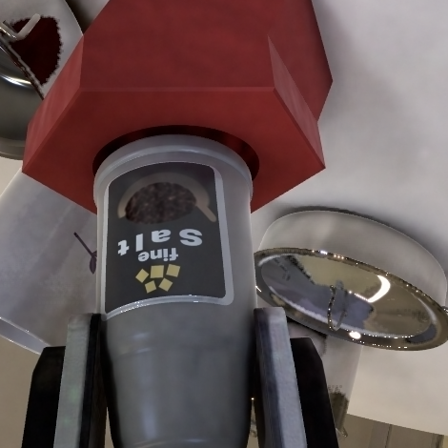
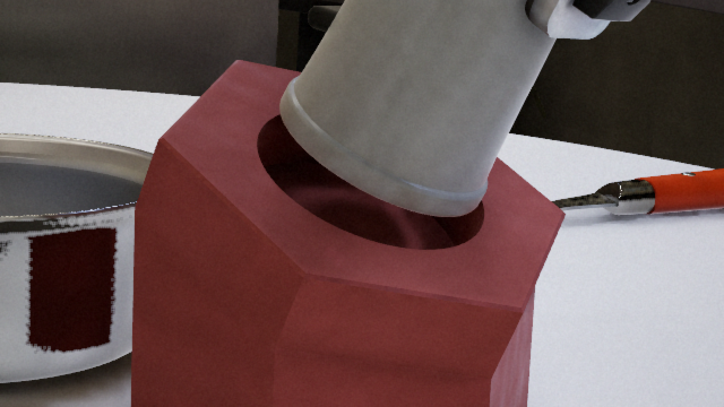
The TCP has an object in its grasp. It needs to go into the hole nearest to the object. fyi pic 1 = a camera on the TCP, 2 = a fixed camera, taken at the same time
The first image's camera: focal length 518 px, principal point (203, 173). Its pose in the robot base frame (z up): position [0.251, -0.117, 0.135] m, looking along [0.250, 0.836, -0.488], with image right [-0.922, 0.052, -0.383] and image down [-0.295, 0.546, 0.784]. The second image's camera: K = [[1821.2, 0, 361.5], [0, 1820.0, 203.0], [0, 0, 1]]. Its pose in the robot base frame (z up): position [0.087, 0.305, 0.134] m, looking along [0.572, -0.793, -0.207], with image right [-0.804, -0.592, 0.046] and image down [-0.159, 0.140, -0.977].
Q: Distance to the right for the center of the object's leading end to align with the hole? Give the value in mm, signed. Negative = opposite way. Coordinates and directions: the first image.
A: 1.0
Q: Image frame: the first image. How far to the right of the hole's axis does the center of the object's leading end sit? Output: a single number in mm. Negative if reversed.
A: -1.0
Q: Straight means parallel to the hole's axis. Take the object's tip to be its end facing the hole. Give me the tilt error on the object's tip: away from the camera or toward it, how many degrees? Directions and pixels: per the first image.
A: Away from the camera, 9°
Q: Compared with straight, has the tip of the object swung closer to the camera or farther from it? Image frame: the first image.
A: farther
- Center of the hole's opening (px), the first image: (176, 171)
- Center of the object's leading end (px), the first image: (173, 184)
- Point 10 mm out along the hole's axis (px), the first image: (177, 202)
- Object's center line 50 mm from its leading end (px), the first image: (178, 357)
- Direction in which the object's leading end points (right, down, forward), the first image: [-0.06, -0.79, 0.62]
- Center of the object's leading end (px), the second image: (377, 155)
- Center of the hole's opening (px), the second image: (372, 176)
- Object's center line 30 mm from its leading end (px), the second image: (446, 29)
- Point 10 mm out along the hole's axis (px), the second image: (388, 135)
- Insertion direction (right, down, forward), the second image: [-0.33, 0.81, 0.49]
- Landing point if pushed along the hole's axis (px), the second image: (370, 173)
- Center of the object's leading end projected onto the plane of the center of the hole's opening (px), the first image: (173, 170)
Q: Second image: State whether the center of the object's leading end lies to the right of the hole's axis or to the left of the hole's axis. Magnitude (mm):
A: Left, 0.5 mm
